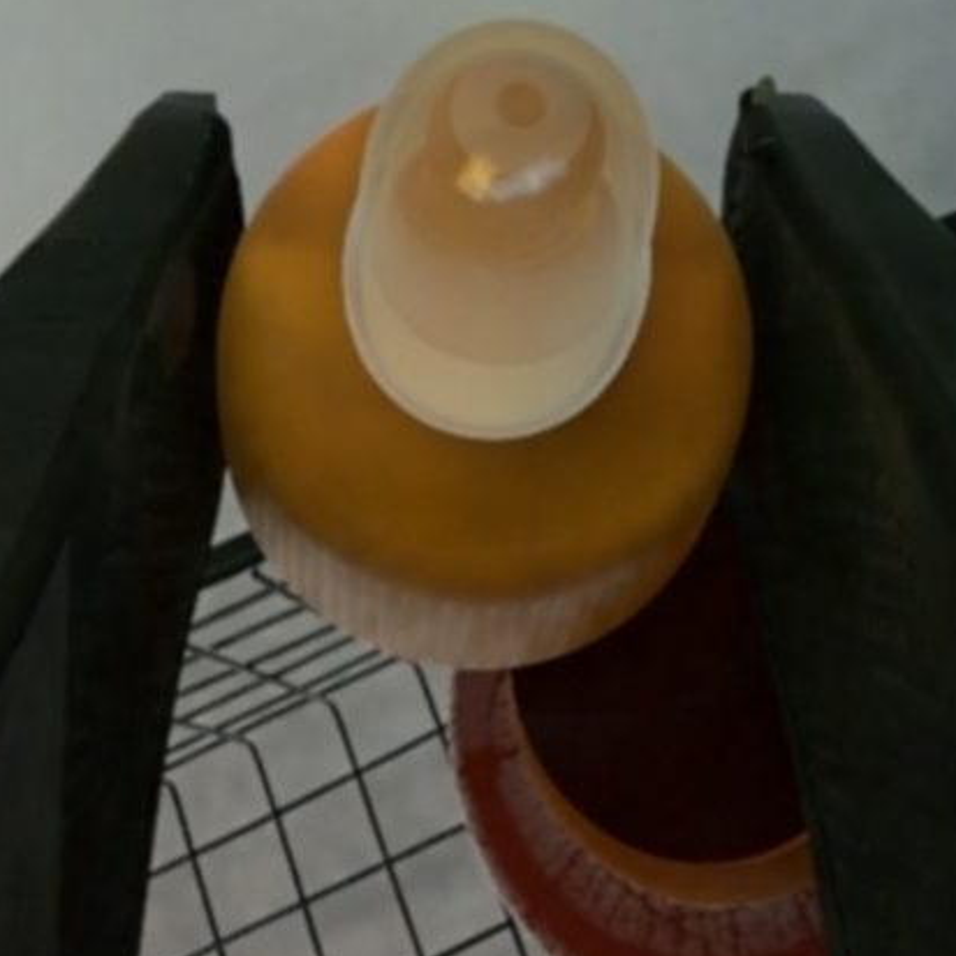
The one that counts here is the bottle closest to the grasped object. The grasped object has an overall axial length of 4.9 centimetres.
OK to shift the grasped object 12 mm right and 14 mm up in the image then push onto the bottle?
No. That move goes the wrong way. Swing the grasped object's rear end 12° left, pivoting on its lower end. Move the grasped object 12 mm right and 14 mm down in the image. Then push it straight on.
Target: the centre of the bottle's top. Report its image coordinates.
(692, 650)
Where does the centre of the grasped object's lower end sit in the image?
(474, 399)
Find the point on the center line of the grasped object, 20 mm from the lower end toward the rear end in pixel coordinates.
(484, 297)
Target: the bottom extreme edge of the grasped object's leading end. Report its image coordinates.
(476, 671)
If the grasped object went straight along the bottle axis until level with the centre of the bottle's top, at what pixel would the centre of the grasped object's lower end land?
(505, 442)
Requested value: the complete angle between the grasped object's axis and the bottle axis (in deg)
12
